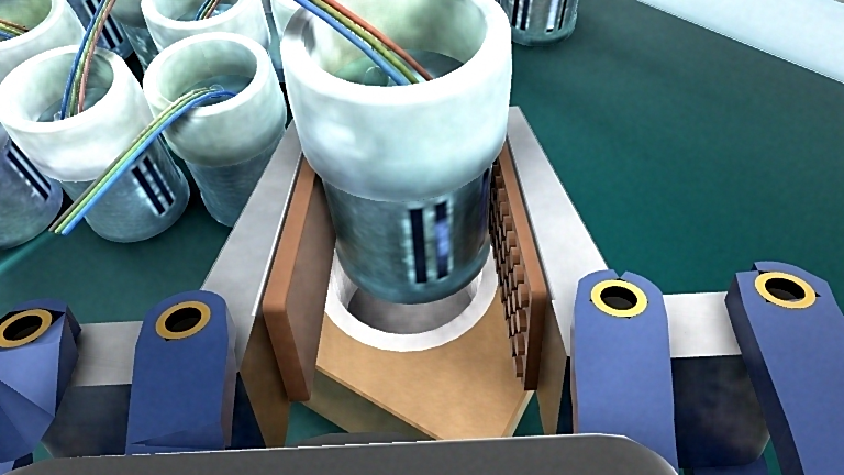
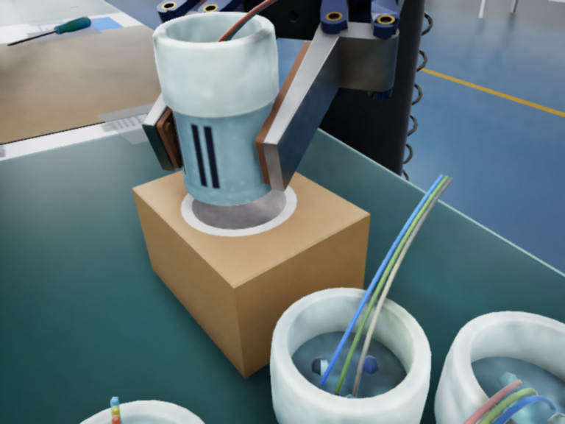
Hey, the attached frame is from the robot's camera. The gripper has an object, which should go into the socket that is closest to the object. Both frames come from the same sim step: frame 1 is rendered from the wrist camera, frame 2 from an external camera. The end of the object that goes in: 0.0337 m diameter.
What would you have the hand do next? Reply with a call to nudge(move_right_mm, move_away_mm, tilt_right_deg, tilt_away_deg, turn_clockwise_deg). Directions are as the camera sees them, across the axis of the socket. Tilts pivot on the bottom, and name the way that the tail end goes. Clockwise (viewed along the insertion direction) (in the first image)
nudge(-1.9, -0.3, 1, -4, 0)
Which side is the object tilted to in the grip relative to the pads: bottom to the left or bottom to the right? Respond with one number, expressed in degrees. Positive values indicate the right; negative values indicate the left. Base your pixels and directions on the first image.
0
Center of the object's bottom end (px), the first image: (413, 240)
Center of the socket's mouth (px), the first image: (406, 265)
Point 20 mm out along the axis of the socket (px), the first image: (403, 214)
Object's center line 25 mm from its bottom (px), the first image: (406, 158)
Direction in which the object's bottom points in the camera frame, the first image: [0.04, 0.62, 0.79]
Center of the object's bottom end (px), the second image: (231, 178)
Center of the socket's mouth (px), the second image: (239, 201)
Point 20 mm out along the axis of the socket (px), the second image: (234, 153)
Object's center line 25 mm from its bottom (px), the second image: (224, 114)
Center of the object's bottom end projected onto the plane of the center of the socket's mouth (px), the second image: (234, 201)
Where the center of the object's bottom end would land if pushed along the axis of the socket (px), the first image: (414, 263)
